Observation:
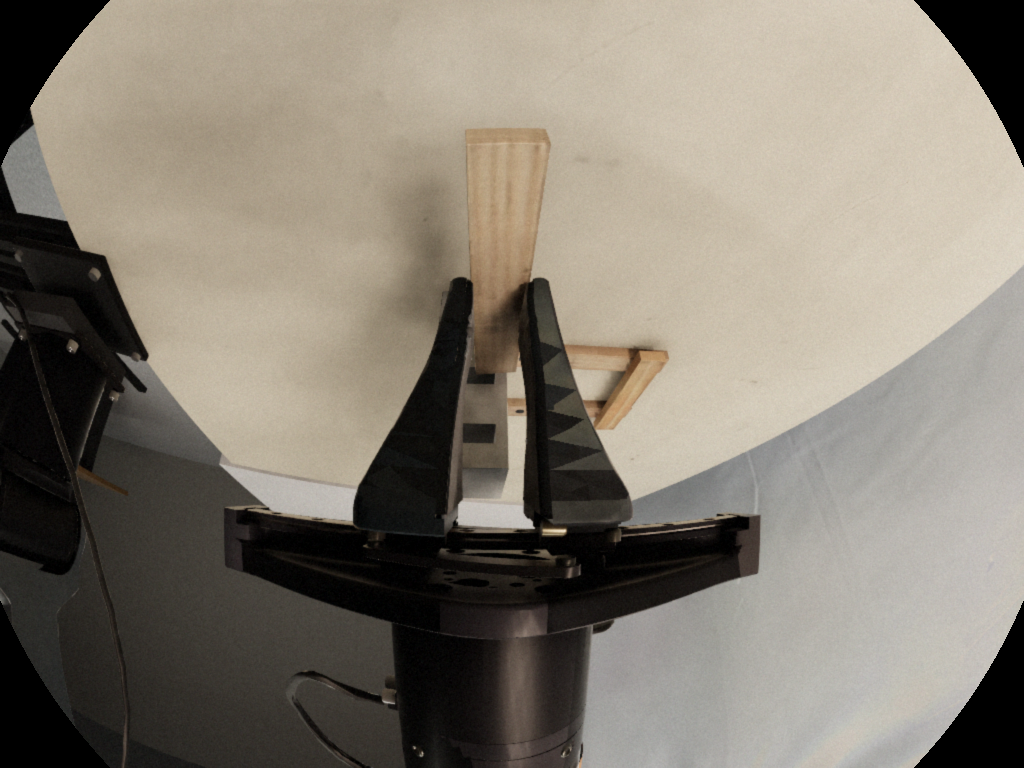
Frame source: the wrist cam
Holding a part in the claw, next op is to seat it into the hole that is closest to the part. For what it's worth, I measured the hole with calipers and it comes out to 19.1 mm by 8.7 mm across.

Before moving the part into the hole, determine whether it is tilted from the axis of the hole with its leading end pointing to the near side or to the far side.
Far side
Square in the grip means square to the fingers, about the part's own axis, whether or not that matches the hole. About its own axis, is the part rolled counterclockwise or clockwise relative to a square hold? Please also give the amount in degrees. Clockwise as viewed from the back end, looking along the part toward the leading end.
6° counterclockwise
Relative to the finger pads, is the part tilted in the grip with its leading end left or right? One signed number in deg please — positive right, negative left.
0
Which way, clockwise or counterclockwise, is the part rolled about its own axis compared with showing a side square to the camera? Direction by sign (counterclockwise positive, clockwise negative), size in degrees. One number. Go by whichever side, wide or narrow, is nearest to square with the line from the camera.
7
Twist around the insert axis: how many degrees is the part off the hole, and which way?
5°, counterclockwise
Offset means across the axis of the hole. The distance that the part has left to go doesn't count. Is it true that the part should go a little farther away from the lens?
No
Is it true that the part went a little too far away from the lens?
Yes
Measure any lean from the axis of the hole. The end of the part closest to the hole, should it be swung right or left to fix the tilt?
It should be swung left.
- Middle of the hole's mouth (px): (474, 375)
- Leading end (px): (495, 366)
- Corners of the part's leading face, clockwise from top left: (474, 360), (514, 357), (516, 372), (475, 375)
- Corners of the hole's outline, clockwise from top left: (453, 366), (495, 367), (495, 384), (452, 383)
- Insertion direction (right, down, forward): [-0.09, 0.49, 0.87]
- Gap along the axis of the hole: 3 mm
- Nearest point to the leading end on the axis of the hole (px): (474, 371)
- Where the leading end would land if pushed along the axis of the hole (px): (495, 370)
